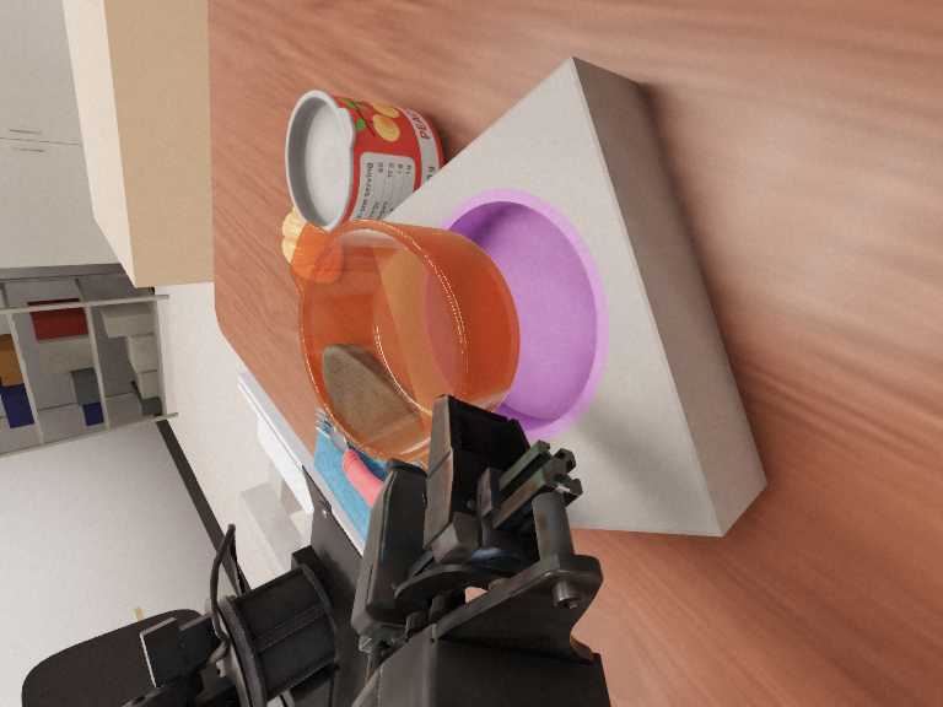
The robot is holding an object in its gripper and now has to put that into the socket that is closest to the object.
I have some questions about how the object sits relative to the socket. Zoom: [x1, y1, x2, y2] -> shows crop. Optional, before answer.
[270, 100, 680, 510]
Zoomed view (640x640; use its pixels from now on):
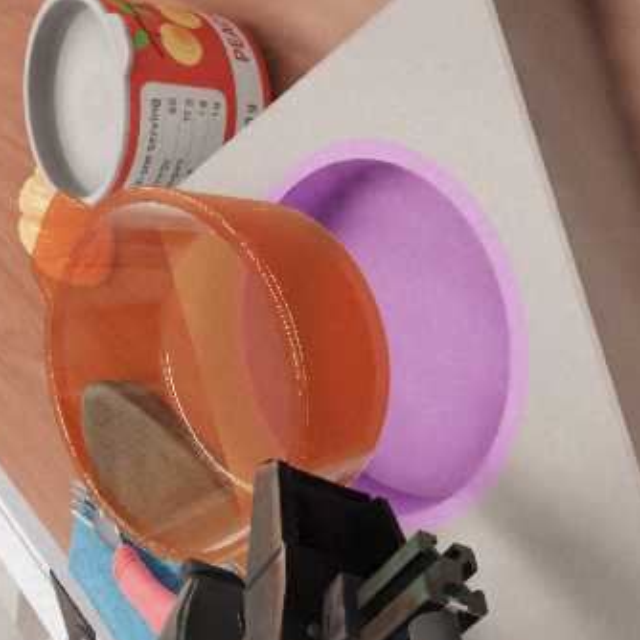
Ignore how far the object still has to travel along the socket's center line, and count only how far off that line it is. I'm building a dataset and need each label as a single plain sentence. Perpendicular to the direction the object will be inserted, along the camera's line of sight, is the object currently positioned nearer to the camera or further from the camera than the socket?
It is positioned further from the camera.
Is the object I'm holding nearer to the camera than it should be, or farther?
It's farther than it should be.
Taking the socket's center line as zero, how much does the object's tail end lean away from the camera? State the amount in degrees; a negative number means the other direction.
-8
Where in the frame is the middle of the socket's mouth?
(354, 344)
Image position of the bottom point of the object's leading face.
(295, 506)
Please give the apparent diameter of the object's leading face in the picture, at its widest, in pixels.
305 px
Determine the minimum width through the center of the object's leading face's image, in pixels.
225 px
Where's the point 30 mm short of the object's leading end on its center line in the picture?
(179, 378)
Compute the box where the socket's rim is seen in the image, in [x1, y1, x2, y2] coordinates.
[243, 159, 509, 515]
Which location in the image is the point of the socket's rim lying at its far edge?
(247, 364)
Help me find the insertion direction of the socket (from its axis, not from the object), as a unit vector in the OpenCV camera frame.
[0.72, -0.18, 0.67]
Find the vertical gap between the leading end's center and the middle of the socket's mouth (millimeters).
5.8 mm
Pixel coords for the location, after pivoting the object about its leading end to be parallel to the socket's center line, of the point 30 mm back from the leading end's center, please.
(168, 378)
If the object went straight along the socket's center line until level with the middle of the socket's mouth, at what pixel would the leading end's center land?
(280, 356)
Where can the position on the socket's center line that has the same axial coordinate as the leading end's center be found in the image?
(337, 347)
